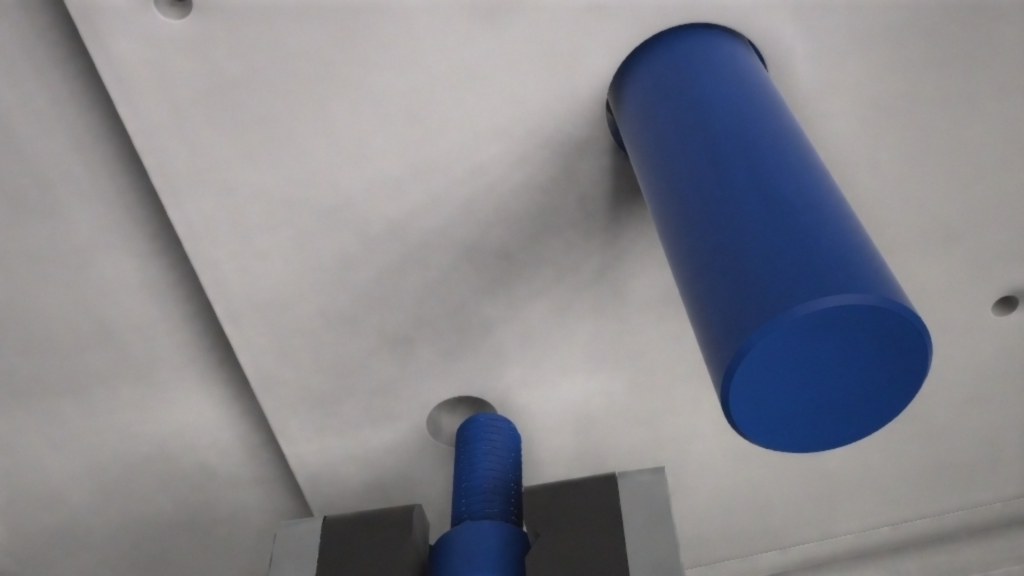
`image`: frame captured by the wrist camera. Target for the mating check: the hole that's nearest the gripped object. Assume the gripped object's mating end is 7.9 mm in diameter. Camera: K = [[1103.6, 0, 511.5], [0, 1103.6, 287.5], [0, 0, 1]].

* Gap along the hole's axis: 4.6 mm
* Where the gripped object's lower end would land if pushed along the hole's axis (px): (484, 411)
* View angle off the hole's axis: 45 degrees
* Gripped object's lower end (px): (488, 438)
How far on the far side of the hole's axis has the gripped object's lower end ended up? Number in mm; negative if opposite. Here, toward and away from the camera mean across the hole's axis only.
-1.6
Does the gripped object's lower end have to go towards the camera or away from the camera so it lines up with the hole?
Away
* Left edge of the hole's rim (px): (426, 427)
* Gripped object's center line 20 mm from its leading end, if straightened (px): (506, 575)
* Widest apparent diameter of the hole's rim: 71 px
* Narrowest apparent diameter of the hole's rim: 50 px
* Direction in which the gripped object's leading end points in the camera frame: [-0.01, -0.53, 0.85]
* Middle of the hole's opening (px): (462, 423)
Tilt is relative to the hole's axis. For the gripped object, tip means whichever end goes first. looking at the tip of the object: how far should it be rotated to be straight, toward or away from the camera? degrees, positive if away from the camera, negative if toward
-7°
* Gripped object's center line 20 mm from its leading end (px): (486, 562)
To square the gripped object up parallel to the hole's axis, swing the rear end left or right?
Right
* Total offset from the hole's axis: 3.3 mm
